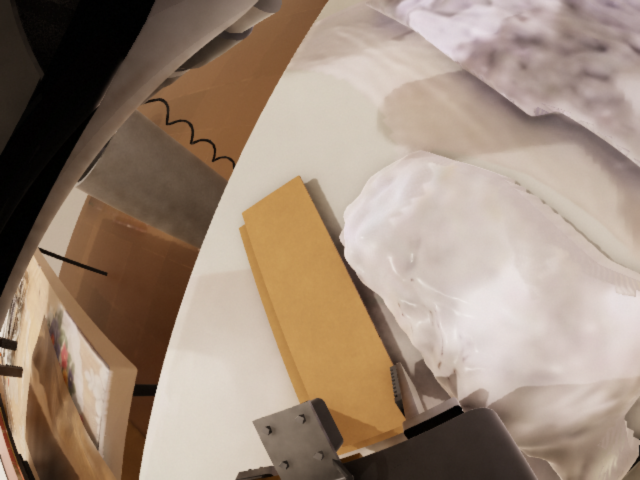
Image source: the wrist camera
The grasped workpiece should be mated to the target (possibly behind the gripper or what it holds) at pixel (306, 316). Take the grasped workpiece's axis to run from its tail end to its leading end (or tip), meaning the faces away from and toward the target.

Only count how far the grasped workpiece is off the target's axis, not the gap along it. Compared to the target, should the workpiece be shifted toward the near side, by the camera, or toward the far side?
Toward the far side, 4.9 mm.
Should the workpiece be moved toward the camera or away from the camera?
away from the camera
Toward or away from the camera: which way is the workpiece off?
Toward the camera
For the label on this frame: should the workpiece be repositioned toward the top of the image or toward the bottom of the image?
Bottom
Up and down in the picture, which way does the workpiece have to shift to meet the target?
Down
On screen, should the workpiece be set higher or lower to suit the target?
lower
